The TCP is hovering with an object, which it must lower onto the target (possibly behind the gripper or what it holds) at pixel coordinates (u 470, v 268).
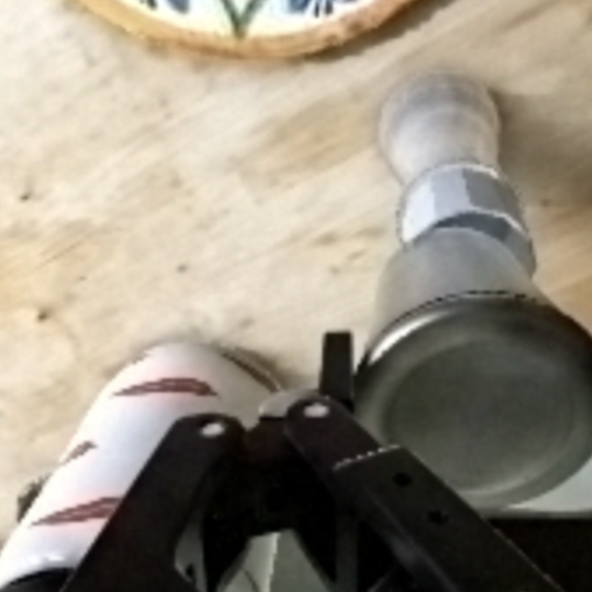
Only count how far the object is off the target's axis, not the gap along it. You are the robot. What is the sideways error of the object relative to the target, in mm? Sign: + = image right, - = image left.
-9 mm

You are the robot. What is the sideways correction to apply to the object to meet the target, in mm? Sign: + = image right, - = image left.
+9 mm

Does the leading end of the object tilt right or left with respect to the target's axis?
Left

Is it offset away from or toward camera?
Away

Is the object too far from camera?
Yes
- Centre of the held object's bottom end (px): [448, 294]
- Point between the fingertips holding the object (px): [469, 356]
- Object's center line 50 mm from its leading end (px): [472, 388]
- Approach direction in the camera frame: [0.06, -0.47, 0.88]
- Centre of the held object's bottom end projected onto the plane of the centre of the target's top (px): [447, 288]
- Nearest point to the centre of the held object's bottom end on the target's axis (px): [472, 274]
